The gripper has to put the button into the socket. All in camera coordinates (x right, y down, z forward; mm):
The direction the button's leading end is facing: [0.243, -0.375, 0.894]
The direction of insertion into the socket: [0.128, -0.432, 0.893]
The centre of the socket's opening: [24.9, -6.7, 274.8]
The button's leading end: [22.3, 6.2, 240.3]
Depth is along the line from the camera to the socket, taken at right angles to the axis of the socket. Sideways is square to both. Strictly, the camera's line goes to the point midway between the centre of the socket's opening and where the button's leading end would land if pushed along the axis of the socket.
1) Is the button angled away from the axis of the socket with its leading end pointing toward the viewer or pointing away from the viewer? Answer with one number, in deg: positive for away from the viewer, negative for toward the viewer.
+3
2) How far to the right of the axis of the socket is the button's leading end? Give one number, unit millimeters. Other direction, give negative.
+1.9
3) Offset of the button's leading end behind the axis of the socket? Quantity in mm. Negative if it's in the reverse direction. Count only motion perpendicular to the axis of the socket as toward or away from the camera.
-3.6
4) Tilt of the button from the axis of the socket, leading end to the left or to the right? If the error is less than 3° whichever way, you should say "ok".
right
